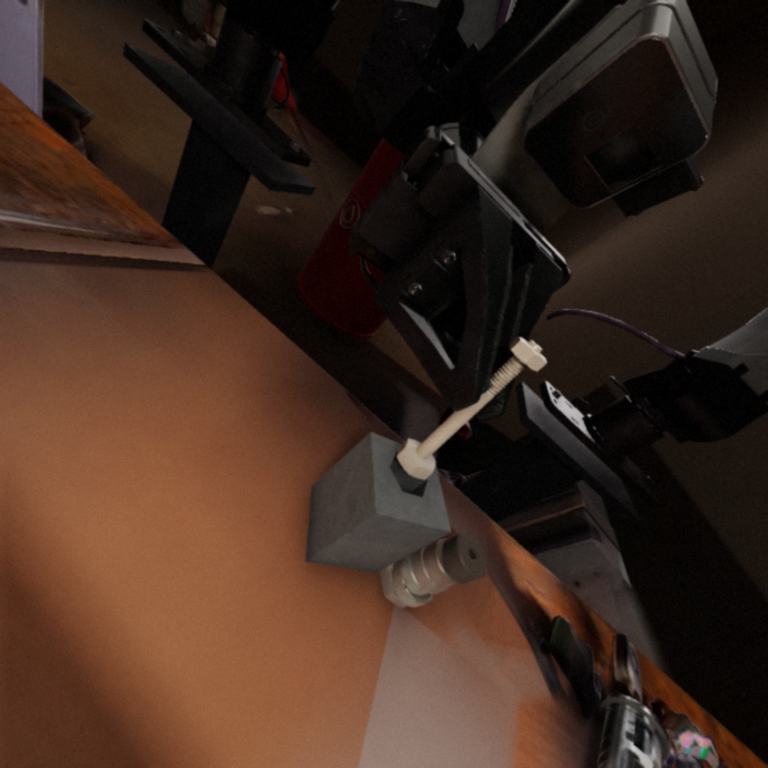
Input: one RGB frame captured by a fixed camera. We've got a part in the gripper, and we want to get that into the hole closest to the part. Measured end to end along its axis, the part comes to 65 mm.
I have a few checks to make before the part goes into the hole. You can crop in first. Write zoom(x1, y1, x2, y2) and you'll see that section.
zoom(340, 330, 540, 530)
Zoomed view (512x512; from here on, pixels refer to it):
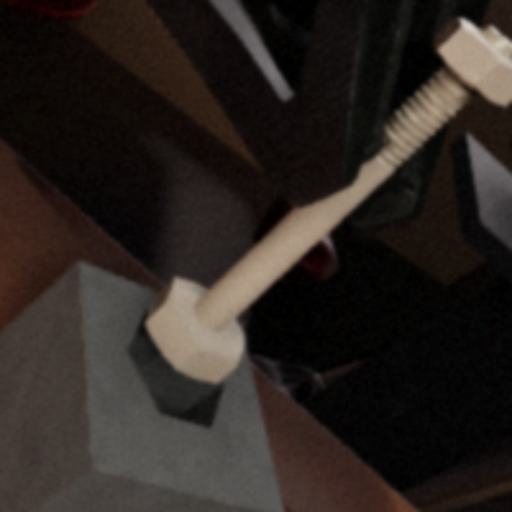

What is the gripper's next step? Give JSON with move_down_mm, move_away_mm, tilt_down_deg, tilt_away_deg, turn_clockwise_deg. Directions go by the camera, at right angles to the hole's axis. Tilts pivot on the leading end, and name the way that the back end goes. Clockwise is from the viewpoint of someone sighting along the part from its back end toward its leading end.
{"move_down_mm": 2.8, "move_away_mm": -0.5, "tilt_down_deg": 5, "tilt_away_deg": -5, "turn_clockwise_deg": 0}

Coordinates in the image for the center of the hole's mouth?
[177, 367]

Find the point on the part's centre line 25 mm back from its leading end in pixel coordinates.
[288, 241]

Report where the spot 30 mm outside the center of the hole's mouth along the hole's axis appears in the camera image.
[312, 269]

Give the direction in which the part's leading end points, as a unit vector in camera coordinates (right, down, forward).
[-0.59, 0.69, 0.42]

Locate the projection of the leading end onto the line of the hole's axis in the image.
[192, 357]
